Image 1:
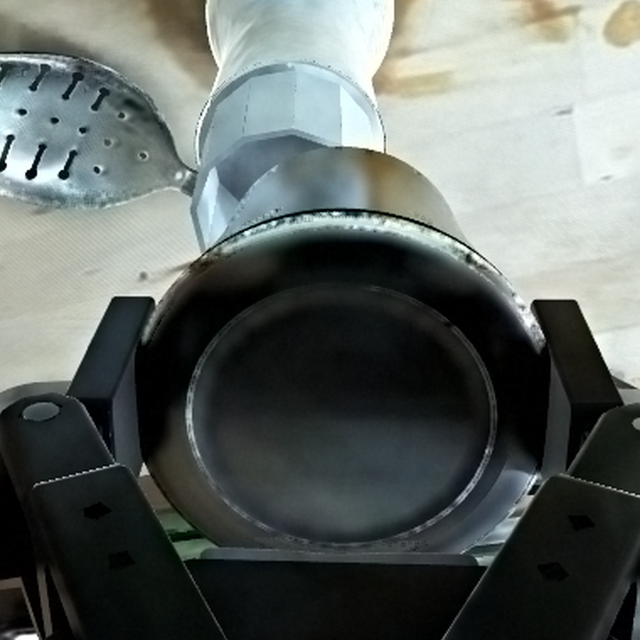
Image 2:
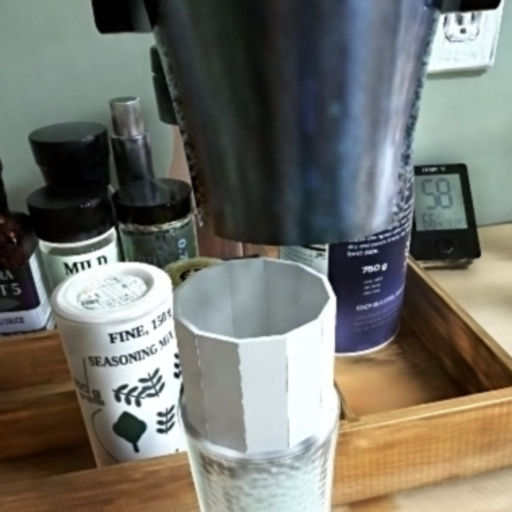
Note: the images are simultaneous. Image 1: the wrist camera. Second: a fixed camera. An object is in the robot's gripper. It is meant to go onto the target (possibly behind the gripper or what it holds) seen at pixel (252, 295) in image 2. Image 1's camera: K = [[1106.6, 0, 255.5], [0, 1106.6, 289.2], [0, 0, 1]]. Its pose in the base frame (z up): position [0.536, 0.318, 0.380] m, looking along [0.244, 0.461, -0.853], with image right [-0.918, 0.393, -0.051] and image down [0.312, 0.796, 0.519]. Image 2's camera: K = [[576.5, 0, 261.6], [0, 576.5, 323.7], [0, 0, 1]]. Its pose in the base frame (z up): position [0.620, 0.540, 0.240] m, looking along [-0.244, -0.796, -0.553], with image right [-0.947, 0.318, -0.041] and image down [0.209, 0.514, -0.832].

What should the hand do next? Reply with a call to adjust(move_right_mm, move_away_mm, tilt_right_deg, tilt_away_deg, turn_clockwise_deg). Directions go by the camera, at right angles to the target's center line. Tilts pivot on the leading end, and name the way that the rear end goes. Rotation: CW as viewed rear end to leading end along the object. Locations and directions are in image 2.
adjust(-12.1, -1.1, 1, -6, 0)
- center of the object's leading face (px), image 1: [342, 259]
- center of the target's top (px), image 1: [285, 217]
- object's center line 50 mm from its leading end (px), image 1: [340, 383]
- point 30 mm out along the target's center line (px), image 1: [281, 288]
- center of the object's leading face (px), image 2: [299, 212]
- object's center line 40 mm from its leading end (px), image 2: [294, 19]
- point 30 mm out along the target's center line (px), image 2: [246, 180]
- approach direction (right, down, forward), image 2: [0.04, 0.83, 0.55]
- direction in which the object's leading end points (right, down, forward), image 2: [0.06, 0.89, 0.46]
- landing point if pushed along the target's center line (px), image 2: [300, 291]
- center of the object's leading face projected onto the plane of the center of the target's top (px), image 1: [340, 210]
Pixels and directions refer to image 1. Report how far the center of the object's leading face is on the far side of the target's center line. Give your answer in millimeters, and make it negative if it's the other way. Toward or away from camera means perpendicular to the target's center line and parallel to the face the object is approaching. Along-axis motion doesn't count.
-1.8
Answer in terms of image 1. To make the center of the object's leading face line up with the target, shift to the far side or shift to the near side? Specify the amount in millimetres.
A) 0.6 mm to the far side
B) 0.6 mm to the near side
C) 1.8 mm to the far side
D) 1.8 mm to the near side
C
